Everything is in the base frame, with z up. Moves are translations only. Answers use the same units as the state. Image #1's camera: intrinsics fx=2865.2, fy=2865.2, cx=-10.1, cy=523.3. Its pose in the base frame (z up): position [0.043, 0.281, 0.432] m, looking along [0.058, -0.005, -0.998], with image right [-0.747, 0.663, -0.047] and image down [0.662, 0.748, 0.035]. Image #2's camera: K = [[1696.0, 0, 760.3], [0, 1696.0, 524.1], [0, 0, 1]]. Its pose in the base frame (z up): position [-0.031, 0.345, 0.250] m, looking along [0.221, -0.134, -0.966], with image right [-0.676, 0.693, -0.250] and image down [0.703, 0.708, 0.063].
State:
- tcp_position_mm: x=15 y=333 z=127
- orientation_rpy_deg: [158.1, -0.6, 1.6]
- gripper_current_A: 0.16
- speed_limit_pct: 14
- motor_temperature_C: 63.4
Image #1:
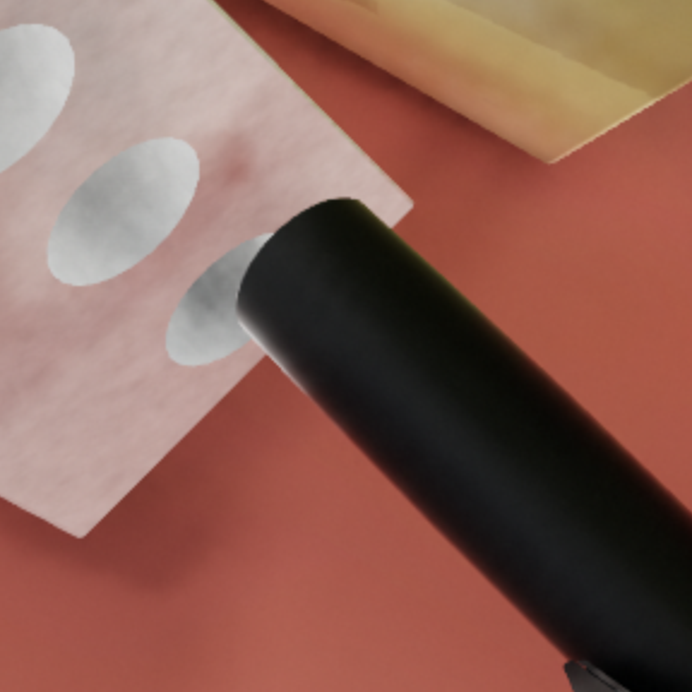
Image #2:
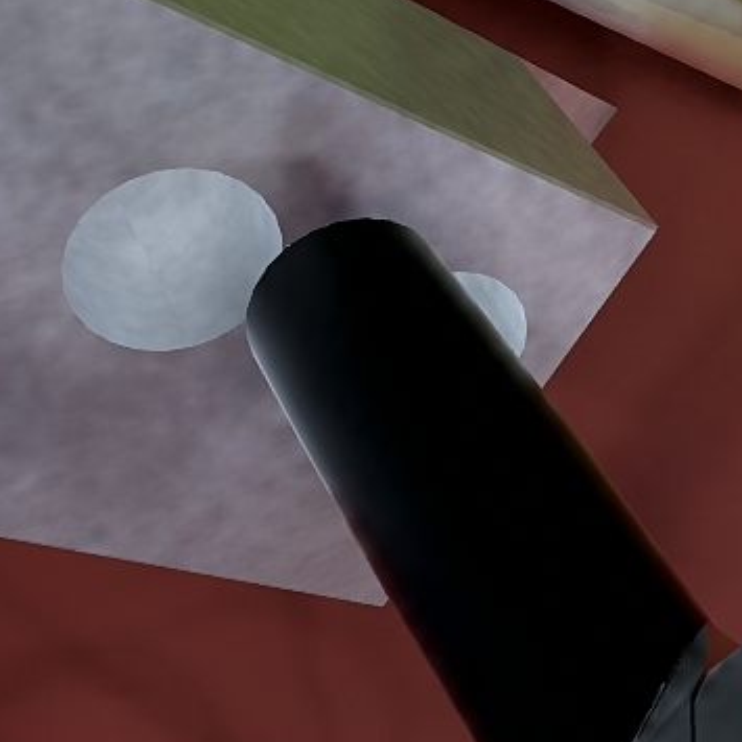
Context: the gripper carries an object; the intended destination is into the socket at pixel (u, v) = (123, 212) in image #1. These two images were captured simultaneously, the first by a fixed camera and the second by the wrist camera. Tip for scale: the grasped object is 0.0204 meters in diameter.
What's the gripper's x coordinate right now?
15
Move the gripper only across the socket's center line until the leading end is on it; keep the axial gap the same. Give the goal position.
x=26 y=330 z=132
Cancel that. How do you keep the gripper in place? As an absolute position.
x=15 y=333 z=127
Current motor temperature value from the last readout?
63.4 C
